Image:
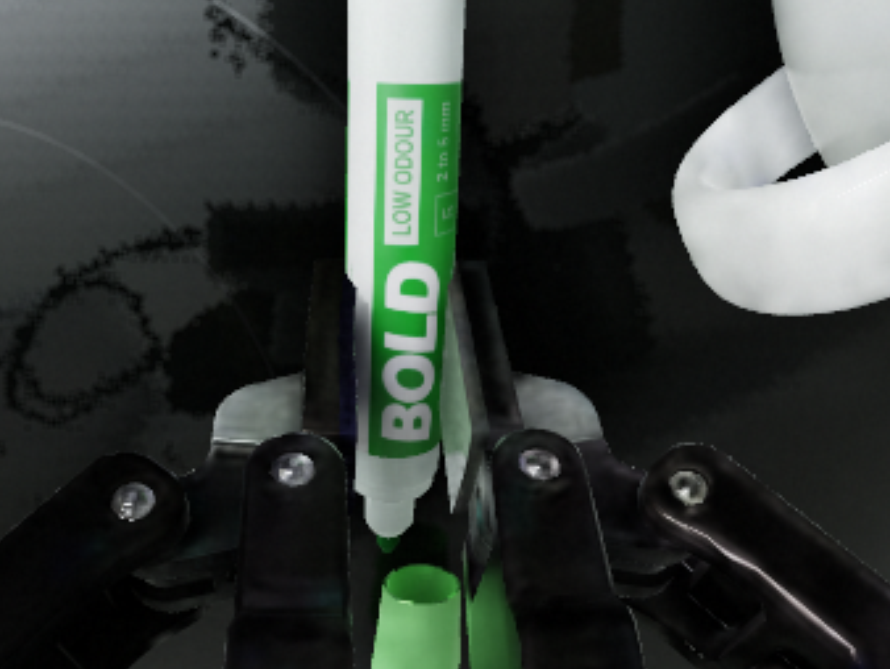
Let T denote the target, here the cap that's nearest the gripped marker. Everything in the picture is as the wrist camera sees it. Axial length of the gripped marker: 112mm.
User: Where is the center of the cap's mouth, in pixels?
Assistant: (421, 583)

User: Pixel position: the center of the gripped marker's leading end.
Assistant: (387, 551)

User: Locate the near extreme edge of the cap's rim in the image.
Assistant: (421, 603)

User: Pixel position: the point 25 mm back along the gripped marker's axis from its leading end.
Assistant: (392, 453)

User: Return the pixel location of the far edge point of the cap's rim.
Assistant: (422, 565)

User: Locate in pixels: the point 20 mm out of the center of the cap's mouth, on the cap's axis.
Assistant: (426, 500)

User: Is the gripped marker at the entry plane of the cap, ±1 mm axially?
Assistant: No

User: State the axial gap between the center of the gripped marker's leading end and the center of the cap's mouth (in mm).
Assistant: 5.5

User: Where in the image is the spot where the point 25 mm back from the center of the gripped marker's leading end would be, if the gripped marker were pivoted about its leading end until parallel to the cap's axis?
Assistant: (391, 443)

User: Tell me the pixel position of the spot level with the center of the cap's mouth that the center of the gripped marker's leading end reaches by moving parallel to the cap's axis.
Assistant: (386, 572)

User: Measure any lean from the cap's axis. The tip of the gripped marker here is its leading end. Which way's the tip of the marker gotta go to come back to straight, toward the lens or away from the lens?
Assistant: Toward

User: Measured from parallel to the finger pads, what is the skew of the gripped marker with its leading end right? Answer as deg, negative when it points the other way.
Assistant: 0

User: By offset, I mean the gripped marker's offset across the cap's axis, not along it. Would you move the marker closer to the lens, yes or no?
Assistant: Yes

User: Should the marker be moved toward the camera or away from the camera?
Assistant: toward the camera

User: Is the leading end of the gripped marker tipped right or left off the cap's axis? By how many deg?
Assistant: 1° left
